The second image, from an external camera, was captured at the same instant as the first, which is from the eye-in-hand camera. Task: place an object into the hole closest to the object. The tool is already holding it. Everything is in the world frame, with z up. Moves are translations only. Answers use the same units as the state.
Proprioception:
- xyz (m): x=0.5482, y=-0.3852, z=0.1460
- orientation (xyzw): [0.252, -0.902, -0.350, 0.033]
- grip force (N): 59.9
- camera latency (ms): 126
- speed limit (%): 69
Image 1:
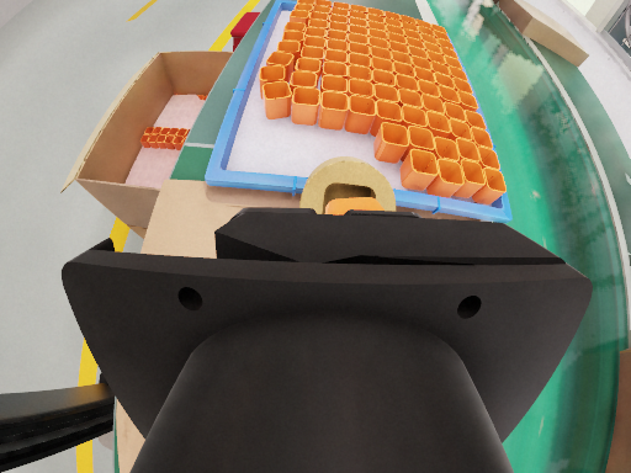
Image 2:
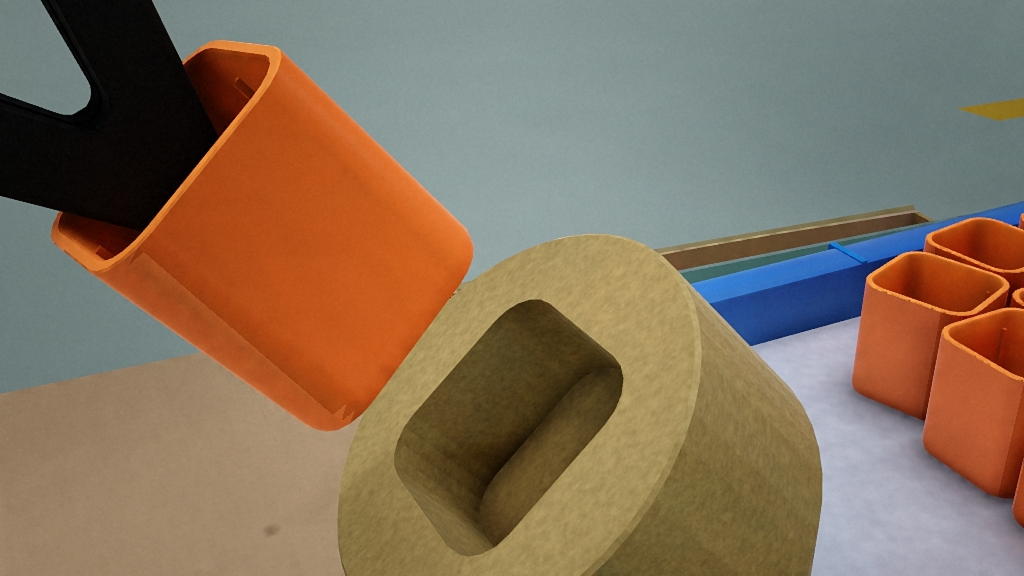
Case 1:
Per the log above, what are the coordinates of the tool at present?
x=0.5482, y=-0.3852, z=0.1460
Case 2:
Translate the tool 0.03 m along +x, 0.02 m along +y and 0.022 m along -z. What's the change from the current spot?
x=0.0300, y=0.0200, z=-0.0220
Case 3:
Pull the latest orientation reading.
[0.252, -0.902, -0.350, 0.033]
